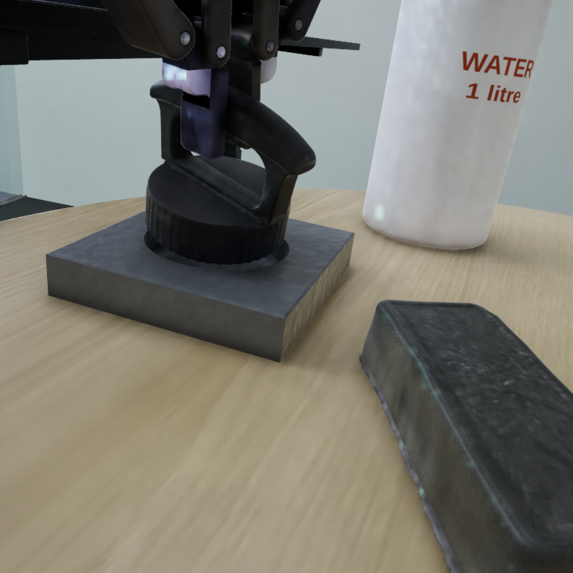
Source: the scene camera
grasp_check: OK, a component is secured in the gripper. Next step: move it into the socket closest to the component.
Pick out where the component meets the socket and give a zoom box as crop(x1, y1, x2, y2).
crop(90, 0, 420, 330)
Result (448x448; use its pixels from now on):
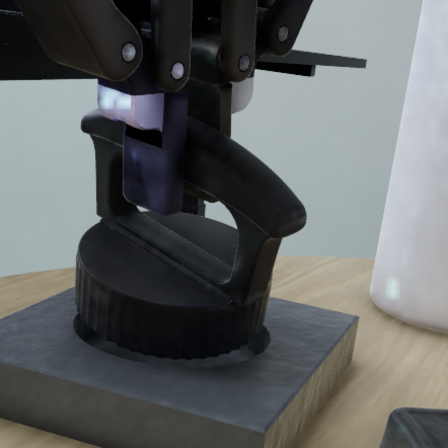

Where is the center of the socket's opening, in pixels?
(173, 327)

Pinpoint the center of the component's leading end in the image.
(171, 304)

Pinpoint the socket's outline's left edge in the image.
(73, 319)

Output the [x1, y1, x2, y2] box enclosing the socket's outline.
[73, 296, 270, 367]

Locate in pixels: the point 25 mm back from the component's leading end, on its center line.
(177, 243)

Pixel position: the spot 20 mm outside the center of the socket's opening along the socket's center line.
(177, 275)

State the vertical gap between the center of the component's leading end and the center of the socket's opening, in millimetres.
9.1

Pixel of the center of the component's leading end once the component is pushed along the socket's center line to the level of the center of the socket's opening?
(169, 328)

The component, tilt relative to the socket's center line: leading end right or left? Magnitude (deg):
1.6° left

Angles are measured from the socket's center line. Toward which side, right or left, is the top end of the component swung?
right

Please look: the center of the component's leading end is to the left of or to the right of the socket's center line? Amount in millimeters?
1.4 mm left

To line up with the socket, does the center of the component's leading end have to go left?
No

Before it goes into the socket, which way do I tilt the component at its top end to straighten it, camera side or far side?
Far side

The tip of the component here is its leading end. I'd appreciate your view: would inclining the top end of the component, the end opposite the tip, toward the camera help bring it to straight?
No
